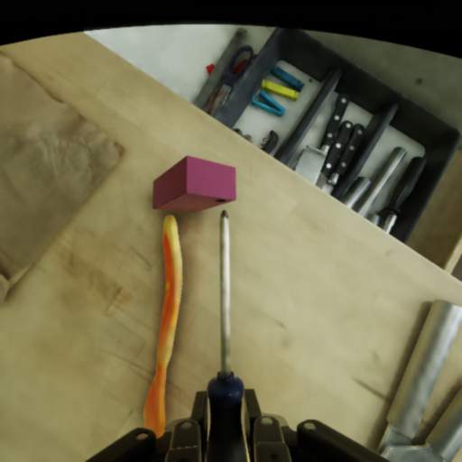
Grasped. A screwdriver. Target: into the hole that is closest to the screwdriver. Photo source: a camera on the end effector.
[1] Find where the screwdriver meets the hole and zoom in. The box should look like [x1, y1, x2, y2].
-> [180, 170, 280, 270]
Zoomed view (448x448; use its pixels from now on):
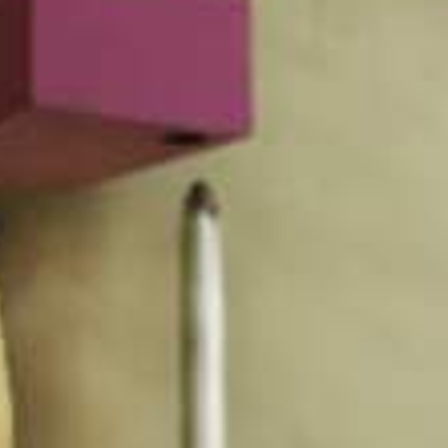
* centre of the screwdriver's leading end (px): (199, 181)
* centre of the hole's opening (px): (184, 139)
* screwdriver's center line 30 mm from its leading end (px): (202, 396)
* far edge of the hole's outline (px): (185, 144)
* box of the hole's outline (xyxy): [160, 133, 209, 144]
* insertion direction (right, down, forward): [-0.01, -1.00, 0.09]
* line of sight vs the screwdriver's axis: 80°
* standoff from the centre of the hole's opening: 6.5 mm
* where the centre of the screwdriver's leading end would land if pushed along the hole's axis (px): (199, 135)
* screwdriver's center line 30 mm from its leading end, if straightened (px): (201, 396)
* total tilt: 0°
